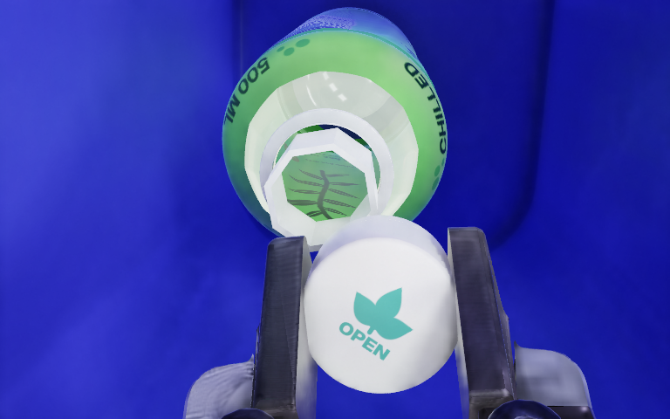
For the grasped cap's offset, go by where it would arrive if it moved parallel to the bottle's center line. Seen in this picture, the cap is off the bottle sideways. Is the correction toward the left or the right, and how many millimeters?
Toward the left, 14.3 mm

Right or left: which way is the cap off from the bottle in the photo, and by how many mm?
Right, 14.3 mm

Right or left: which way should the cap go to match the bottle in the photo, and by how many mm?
Left, 14.3 mm

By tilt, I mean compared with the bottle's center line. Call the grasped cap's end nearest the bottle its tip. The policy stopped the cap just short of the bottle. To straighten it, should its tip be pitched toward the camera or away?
Its tip should be pitched toward the camera.

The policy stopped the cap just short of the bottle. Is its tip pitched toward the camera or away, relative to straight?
Its tip is pitched away from the camera.

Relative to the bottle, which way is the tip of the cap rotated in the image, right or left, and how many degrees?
Right, 2 degrees

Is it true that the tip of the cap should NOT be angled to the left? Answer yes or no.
no

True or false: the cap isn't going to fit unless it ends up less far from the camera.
True
